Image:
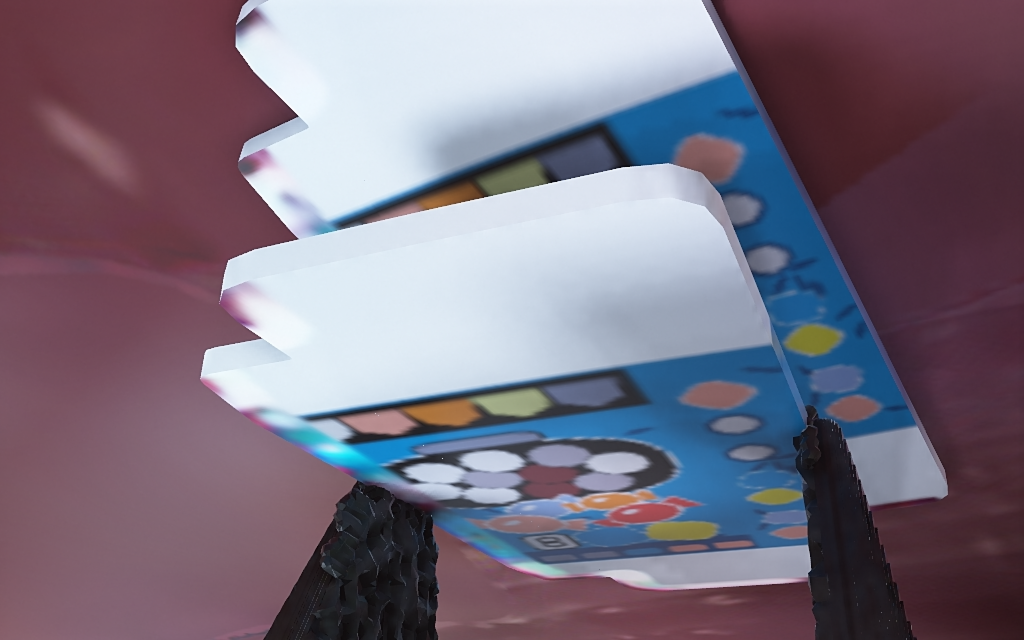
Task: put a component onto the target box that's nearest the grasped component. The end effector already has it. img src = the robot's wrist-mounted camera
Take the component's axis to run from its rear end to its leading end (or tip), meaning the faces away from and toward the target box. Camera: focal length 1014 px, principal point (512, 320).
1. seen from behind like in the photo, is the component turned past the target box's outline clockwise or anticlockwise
clockwise
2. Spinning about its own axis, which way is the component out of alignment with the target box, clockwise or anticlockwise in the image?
It's out clockwise.
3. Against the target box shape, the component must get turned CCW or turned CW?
CCW
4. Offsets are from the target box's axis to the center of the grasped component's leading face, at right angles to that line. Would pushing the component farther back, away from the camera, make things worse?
Yes
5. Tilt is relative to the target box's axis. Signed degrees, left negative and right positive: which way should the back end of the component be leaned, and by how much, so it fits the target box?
-3°
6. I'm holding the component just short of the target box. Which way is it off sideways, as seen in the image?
Left.
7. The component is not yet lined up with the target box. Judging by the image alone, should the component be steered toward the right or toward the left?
Toward the right
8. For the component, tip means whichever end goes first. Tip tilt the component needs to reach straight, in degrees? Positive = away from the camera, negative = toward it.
+9°
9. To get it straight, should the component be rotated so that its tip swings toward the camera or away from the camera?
Away from the camera
